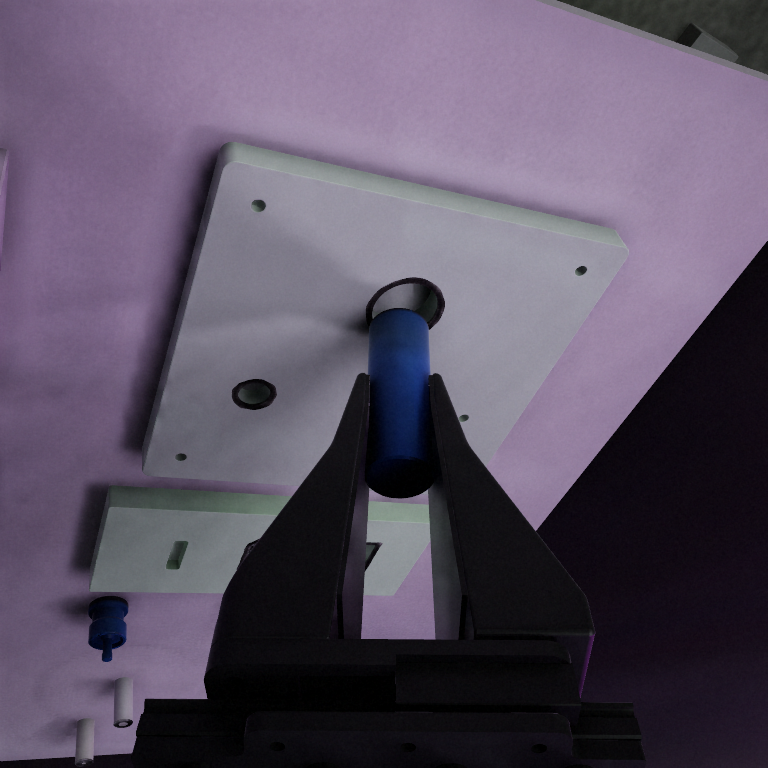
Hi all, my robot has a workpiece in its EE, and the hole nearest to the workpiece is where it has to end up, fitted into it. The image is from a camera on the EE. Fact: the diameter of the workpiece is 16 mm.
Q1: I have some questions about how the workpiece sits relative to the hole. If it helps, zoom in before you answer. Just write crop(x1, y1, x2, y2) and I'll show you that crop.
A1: crop(250, 250, 530, 530)
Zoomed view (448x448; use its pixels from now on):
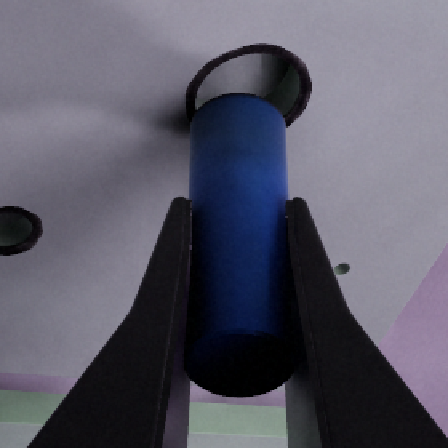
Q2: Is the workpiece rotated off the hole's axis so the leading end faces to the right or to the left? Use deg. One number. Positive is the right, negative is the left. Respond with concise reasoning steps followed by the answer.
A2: Leading end at [238, 126]
30 mm back along its center line: [238, 260]
If it were straight, that would be at [280, 257]
The difference has a component of 40.1 px to the left
At about 6.58 px/mm, that's 40.1 / 6.58 = 6.1 mm
Its rear end leans asin(6.1 / 30) = 12° that way, so its leading end points to the right
Answer: 12
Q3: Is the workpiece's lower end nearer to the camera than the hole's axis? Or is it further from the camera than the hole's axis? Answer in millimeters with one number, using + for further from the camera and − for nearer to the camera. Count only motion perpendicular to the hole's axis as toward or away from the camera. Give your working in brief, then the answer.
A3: Leading end at [238, 126], hole at [248, 95]
Gap along the axis ≈ 3.9 mm
Pushed straight in, it lands at [233, 111]
Its miss has a component of 9.8 px further from the camera
Scale that way ≈ 4.33 px/mm
Offset = 9.8 / 4.33 = 2.3 mm
Answer: 2.3
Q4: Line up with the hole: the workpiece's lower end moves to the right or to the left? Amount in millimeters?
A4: Right, 3.3 mm
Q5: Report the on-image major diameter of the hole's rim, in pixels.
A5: 107 px
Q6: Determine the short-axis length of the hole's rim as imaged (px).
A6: 79 px
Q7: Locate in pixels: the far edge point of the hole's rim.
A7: [260, 132]
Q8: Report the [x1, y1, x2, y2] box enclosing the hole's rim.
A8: [195, 53, 300, 136]
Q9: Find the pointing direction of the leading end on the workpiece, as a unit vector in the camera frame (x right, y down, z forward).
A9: [0.01, -0.73, 0.69]
